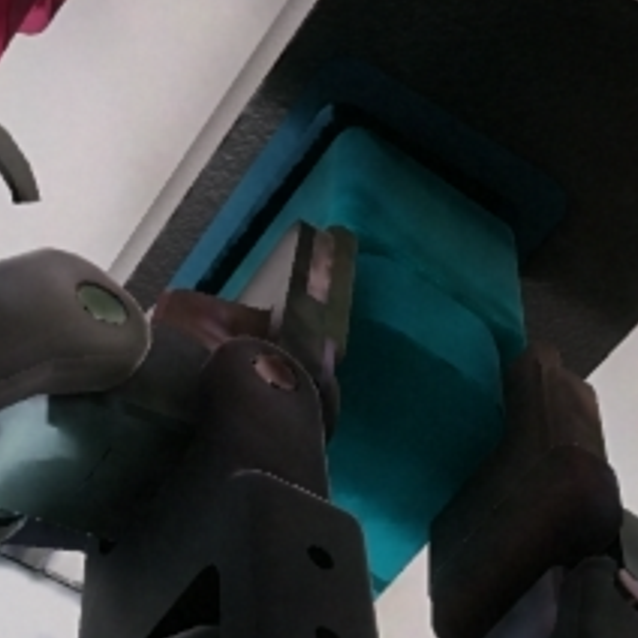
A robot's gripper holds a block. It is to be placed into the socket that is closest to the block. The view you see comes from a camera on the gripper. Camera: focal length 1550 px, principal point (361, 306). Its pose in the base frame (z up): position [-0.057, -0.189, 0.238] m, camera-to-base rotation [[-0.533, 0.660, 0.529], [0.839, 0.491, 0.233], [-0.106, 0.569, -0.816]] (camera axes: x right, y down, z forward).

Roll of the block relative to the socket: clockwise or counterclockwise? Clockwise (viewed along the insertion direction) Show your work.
Across its leading end, its midline runs from (231, 275) to (400, 384)
Matched to the socket, that would run from (228, 278) to (402, 381)
So it's rolled about 3° clockwise
So: Clockwise
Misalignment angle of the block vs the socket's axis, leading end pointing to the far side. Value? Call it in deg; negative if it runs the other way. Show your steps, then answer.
Leading end at (317, 330)
10 mm back along its center line: (313, 360)
If it were straight, that would be at (308, 368)
The difference has a component of 9.0 px to the near side
At about 5.19 px/mm, that's 9.0 / 5.19 = 1.7 mm
Its tail end leans asin(1.7 / 10) = 10° that way, so its leading end points to the far side
So: 10
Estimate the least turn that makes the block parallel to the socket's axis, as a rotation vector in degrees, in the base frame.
[-1, 10, 0]
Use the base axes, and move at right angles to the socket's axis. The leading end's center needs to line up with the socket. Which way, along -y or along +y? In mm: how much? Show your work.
Move right ≈ -0.8 mm, along [-0.36, 0.93, 0.00]
Move to the far side ≈ 0.0 mm, along [0.93, 0.36, 0.00]
y: -0.8 × 0.93 + 0.0 × 0.36 = -0.7 mm
So: 0.7 mm -y
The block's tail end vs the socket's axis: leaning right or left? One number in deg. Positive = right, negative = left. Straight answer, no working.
3
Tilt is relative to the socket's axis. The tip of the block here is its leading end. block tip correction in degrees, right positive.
3
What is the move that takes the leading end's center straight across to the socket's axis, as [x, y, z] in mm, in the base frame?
[0.3, -0.7, 0.0]
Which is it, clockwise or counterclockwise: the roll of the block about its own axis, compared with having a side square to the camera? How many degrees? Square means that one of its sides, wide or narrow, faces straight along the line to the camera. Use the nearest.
29° clockwise
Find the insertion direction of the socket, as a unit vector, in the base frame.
[0.00, 0.00, -1.00]
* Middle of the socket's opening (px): (318, 304)
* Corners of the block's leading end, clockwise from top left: (351, 115), (525, 235), (286, 520), (122, 420)
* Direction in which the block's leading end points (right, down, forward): [0.03, -0.43, 0.90]
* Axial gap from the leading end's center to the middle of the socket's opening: 7.0 mm
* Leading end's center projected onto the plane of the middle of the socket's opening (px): (322, 305)
